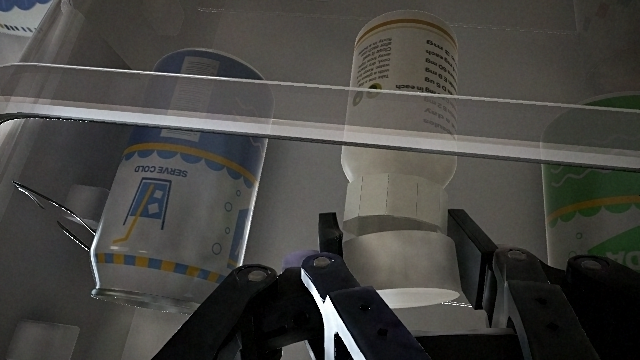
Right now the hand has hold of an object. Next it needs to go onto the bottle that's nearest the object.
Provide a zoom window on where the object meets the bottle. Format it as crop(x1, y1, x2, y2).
crop(320, 110, 540, 330)
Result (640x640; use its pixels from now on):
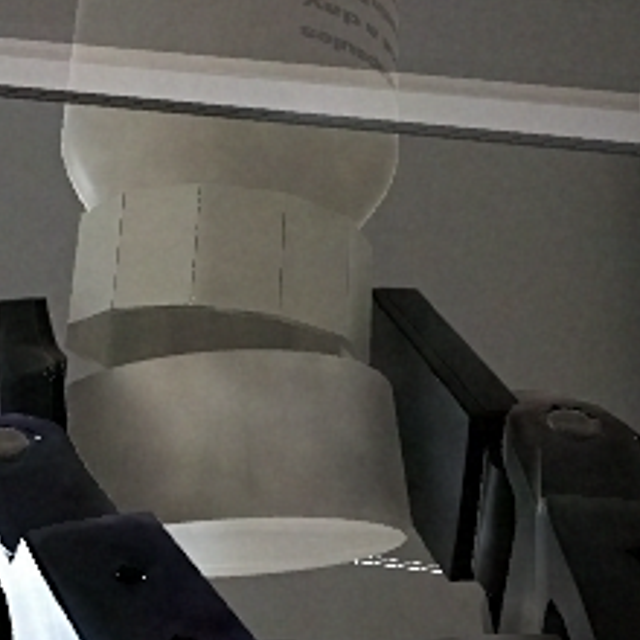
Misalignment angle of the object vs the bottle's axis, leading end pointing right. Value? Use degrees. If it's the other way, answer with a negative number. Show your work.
Leading end at (213, 403)
10 mm back along its center line: (221, 481)
If it were straight, that would be at (207, 481)
The difference has a component of 13.9 px right
At about 8.12 px/mm, that's 13.9 / 8.12 = 1.7 mm
Its tail end leans asin(1.7 / 10) = 10° that way, so its leading end points left
Answer: -10
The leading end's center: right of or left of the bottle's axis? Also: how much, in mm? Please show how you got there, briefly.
Leading end at (213, 403), bottle at (211, 355)
Gap along the axis ≈ 4.8 mm
Pushed straight on, it lands at (215, 367)
Its miss has a component of 5.0 px right
Scale that way ≈ 7.93 px/mm
Offset = 5.0 / 7.93 = 0.6 mm
Answer: right, 0.6 mm
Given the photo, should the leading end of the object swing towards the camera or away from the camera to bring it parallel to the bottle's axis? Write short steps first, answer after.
If it were straight, the object would be seen about 76° from end-on
It's seen about 74° from end-on
Its tail end leans 76 - 74 = 2° towards the camera, so its leading end points away from the camera
Answer: towards
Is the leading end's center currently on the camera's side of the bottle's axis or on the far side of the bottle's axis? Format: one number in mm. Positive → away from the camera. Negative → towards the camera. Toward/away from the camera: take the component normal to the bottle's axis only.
+5.4
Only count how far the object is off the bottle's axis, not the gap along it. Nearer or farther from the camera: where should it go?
nearer
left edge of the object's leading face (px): (42, 414)
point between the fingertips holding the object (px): (197, 358)
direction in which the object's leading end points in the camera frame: [-0.03, -0.90, 0.43]
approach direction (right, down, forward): [0.14, -0.92, 0.37]
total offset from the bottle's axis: 5.4 mm
